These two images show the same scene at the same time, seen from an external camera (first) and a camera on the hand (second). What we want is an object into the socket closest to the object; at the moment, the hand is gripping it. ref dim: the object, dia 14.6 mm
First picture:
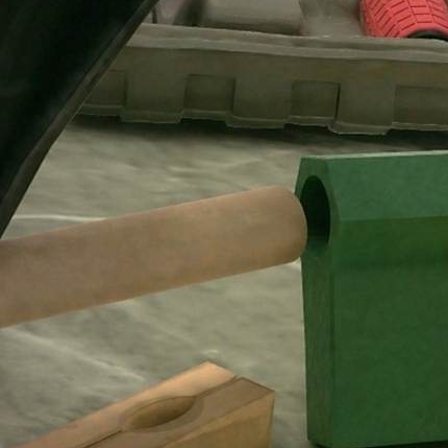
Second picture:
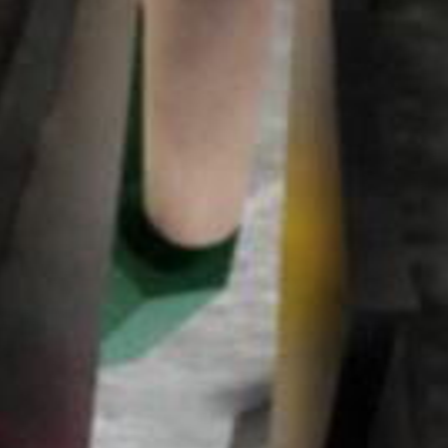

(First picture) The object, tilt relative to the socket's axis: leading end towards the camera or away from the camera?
away
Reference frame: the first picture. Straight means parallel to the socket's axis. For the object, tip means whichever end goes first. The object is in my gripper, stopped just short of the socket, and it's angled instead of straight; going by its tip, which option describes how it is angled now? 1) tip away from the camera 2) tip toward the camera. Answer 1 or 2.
1
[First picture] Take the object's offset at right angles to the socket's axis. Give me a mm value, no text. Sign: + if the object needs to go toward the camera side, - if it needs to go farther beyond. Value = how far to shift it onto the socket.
3
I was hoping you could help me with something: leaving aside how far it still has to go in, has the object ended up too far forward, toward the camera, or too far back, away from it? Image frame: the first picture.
back
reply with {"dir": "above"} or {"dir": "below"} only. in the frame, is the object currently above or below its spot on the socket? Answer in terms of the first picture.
{"dir": "below"}
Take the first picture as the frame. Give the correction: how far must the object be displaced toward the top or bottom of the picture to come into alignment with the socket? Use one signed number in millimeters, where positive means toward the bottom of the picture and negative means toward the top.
-1 mm
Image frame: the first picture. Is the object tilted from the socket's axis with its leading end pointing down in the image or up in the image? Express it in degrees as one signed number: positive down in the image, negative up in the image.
-7.2
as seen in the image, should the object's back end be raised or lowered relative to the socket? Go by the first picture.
it should be raised.
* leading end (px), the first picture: (282, 224)
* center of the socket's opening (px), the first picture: (314, 216)
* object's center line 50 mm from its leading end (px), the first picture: (58, 272)
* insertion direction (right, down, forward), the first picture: [0.91, -0.05, 0.40]
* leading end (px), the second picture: (195, 200)
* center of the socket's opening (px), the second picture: (168, 224)
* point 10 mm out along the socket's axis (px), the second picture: (191, 199)
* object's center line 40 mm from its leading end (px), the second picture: (206, 59)
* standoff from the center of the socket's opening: 5 mm
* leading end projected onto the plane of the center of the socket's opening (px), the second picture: (182, 214)
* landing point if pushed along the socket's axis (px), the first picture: (309, 222)
